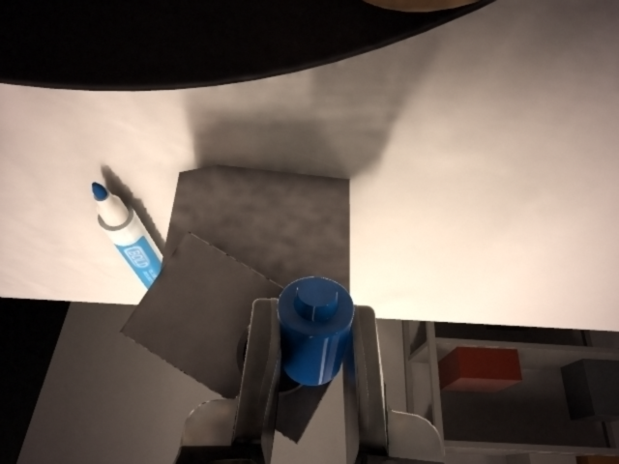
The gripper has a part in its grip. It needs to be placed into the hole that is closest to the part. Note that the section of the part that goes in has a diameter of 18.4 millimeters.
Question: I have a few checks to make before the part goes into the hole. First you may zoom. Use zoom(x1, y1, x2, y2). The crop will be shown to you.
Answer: zoom(180, 214, 430, 464)
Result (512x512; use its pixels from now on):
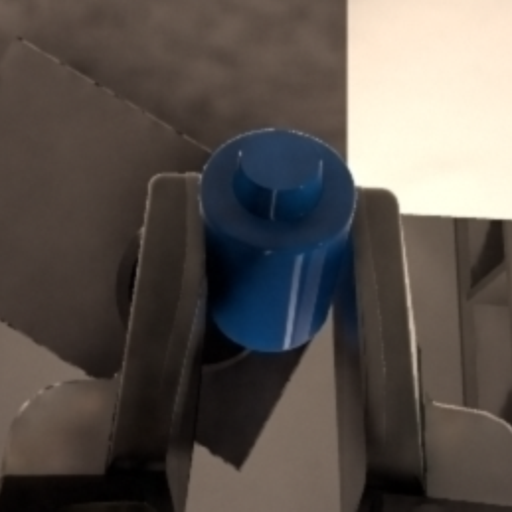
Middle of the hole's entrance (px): [197, 286]

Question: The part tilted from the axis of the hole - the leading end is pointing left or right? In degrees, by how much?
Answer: Left, 1°

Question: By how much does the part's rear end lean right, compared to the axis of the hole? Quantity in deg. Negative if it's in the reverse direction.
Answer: 1

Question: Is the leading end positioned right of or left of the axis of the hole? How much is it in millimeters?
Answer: Right, 10.2 mm

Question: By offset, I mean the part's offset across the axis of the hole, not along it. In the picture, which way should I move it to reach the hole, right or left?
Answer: left

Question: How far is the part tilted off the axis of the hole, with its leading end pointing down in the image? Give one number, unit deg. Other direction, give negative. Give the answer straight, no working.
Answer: 33

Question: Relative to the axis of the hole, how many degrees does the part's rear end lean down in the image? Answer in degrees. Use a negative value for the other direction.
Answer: -33
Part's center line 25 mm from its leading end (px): [278, 179]

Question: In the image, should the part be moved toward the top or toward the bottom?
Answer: Top

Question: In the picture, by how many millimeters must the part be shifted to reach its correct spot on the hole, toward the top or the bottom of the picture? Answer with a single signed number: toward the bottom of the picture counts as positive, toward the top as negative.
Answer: -1.7 mm
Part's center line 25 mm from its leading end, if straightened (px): [274, 298]
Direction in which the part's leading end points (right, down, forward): [-0.04, 0.75, 0.66]
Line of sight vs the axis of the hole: 3°
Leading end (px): [269, 298]
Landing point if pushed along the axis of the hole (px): [268, 298]
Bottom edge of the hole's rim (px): [195, 372]
